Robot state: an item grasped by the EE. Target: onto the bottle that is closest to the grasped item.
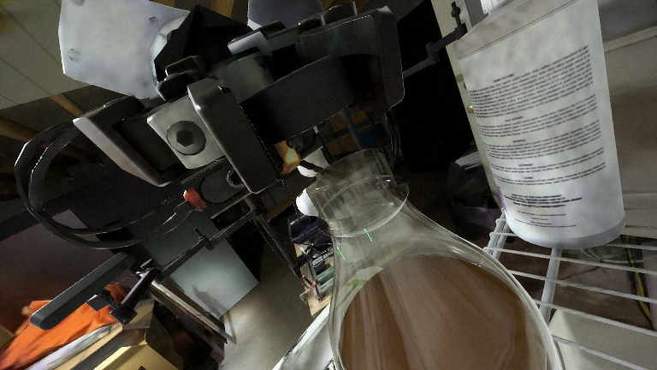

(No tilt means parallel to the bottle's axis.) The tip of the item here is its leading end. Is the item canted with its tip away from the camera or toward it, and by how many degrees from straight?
Tip away from the camera, 8°
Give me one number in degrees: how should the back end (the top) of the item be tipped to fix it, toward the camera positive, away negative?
-8°
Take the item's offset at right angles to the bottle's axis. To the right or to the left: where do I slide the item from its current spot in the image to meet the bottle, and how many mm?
To the right, 2.6 mm
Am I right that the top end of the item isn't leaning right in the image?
No
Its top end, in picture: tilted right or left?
right
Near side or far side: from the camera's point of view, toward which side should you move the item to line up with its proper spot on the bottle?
Near side
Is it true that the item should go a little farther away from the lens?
No
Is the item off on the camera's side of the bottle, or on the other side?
the other side
